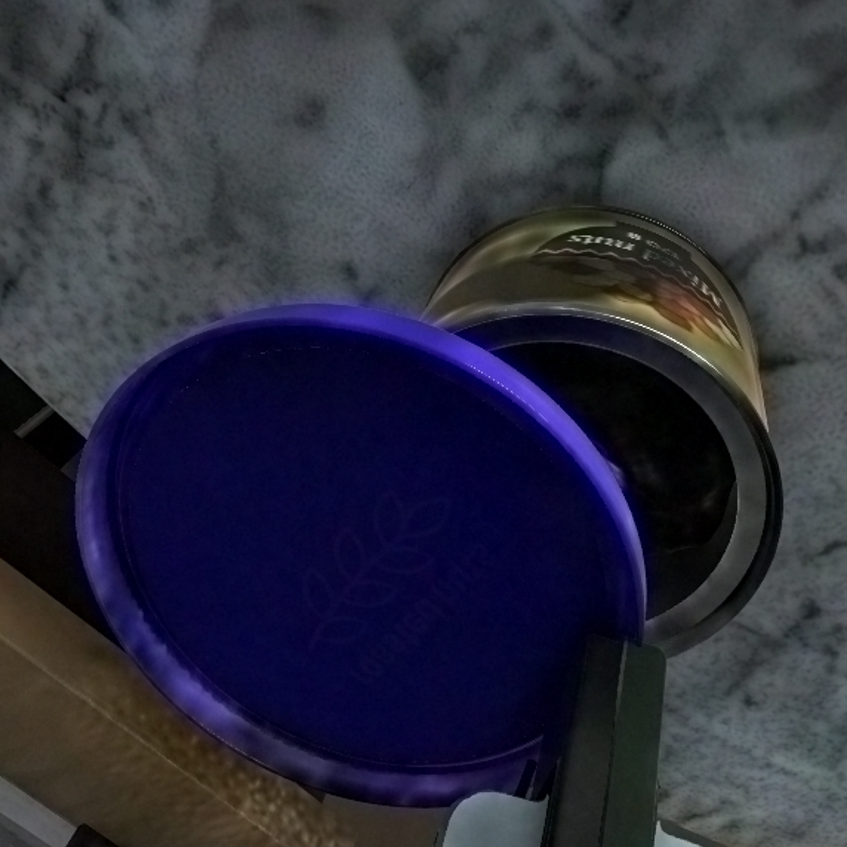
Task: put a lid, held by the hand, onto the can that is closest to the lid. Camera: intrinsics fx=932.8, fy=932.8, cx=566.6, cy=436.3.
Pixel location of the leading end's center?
(371, 566)
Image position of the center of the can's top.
(557, 514)
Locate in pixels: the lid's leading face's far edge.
(323, 748)
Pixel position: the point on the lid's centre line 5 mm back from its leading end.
(359, 585)
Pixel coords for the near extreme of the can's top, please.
(631, 320)
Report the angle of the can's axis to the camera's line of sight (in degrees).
35
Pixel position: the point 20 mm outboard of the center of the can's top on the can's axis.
(544, 578)
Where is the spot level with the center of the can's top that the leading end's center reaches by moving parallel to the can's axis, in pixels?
(428, 443)
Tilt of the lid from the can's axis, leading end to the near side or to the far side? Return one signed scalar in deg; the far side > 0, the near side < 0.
1
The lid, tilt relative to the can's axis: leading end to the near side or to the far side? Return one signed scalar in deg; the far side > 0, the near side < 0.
1
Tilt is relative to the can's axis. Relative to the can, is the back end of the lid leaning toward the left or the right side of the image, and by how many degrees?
Toward the left side, 5 degrees
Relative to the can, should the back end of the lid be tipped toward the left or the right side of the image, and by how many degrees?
Toward the right side, 5 degrees
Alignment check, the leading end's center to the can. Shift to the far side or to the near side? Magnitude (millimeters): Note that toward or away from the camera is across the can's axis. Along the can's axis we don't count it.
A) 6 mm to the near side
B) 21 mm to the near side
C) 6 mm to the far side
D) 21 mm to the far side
C
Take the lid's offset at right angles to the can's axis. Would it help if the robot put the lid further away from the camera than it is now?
Yes
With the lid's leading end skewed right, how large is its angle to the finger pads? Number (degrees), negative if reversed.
5
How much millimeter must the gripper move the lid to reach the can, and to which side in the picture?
28 mm to the right
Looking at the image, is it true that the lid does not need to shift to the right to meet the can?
No
